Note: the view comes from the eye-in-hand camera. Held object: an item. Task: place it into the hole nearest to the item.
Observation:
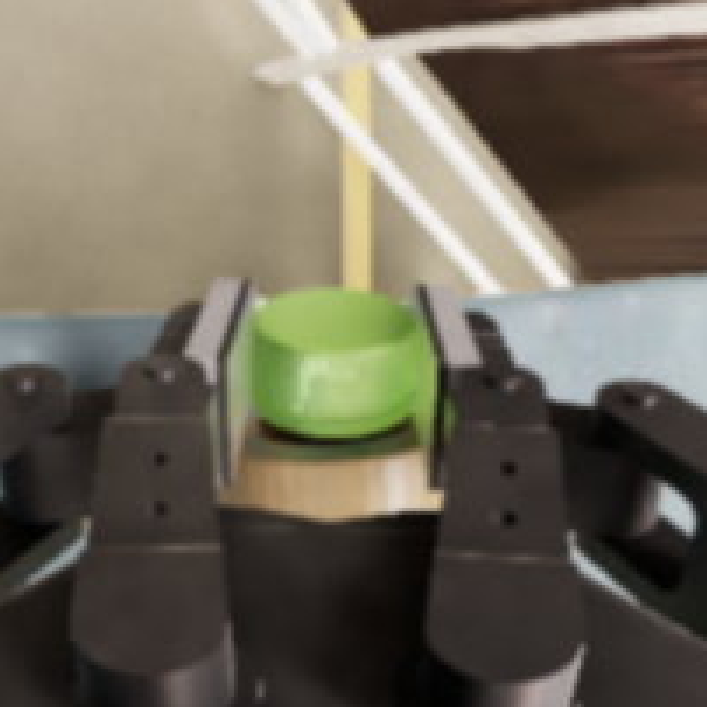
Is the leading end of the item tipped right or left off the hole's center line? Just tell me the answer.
Left
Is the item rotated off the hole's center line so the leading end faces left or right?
Left
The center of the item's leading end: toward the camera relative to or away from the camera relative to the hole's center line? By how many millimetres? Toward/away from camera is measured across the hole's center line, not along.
Unclear from this view: somewhere between 6.0 mm toward and 5.0 mm away. I'd look again from closer, or from another side.
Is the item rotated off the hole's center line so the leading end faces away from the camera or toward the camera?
Away
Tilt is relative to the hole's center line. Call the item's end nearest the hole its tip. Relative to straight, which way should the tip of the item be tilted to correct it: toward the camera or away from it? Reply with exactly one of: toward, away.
toward
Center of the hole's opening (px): [335, 422]
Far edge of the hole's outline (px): [333, 403]
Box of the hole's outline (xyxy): [252, 402, 417, 444]
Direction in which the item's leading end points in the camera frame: [-0.04, 0.98, 0.19]
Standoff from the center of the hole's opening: 6.3 mm
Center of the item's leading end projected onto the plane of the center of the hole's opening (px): [336, 428]
